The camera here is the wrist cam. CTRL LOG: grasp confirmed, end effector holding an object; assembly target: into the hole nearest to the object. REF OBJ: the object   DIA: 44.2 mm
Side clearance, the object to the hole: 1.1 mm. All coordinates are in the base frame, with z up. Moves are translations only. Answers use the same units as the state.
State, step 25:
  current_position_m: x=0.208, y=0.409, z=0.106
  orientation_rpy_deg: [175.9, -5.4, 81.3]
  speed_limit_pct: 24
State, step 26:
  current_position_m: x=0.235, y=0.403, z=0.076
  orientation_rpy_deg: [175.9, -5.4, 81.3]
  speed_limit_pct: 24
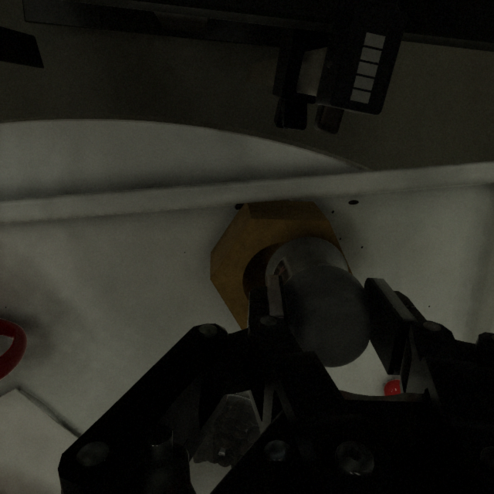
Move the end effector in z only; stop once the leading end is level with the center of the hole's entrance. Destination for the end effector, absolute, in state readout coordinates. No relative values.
x=0.235, y=0.403, z=0.070
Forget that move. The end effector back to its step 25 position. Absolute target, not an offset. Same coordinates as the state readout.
x=0.208, y=0.409, z=0.106
